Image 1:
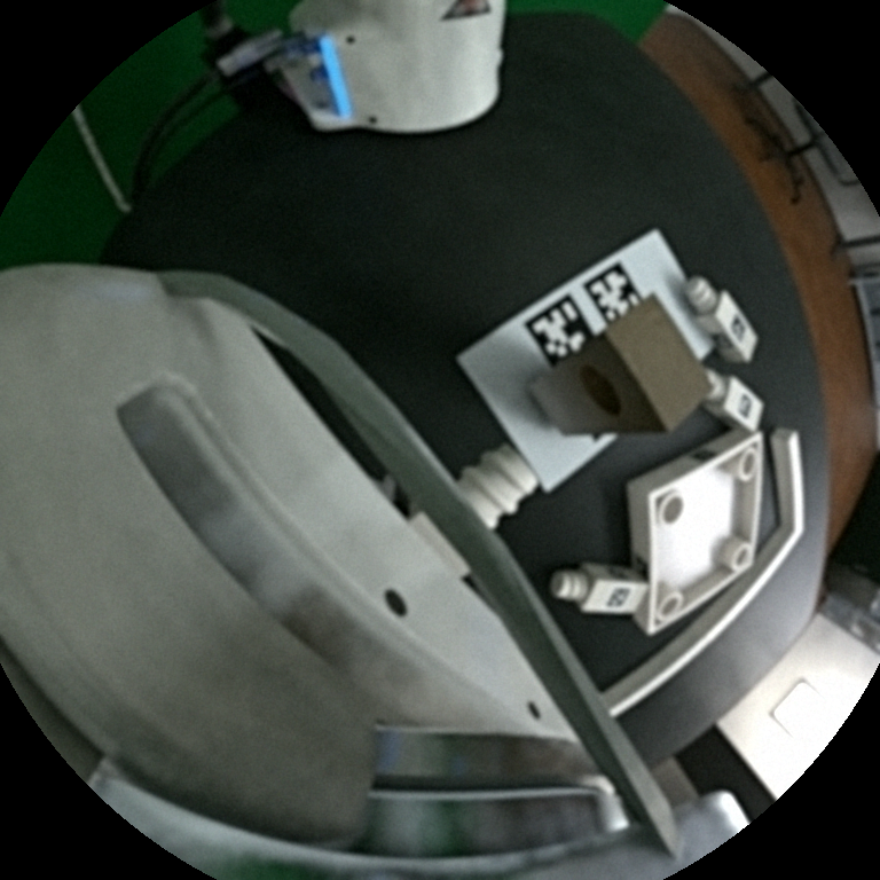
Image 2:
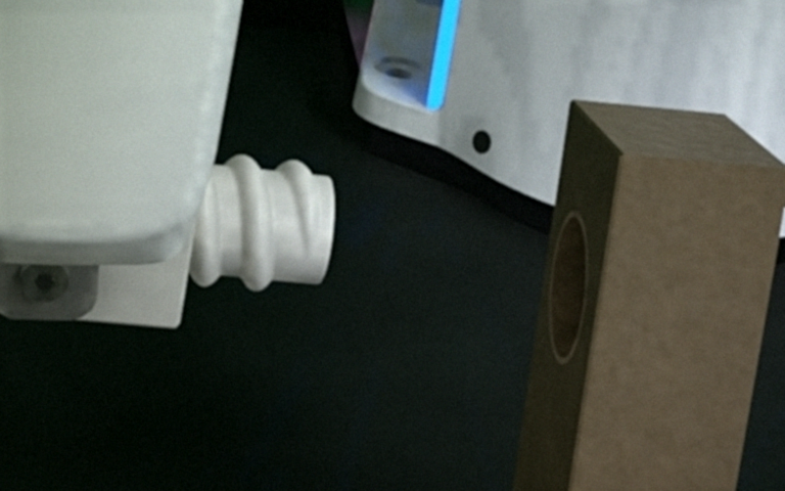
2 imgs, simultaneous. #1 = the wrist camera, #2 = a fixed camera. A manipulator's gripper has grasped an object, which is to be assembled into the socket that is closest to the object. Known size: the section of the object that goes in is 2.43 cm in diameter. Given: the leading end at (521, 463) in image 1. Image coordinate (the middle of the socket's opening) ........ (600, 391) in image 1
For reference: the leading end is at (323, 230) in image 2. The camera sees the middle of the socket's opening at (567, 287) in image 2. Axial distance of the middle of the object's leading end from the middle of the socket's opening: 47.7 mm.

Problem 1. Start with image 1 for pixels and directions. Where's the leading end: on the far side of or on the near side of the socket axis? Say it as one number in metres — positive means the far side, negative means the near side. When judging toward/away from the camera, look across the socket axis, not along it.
-0.0072
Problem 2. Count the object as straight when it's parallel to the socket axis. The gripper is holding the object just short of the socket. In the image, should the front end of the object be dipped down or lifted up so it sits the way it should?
down
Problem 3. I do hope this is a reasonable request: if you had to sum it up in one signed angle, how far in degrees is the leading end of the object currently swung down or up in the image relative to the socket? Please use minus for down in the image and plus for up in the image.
+3°
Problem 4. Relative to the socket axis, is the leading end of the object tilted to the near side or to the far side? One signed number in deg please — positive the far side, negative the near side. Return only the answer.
+1
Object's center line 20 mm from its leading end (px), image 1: (481, 496)
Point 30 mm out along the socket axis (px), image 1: (548, 432)
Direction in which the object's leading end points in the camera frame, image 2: [0.97, 0.09, 0.21]
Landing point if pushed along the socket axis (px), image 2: (576, 251)
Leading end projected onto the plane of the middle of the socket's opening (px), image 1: (611, 393)
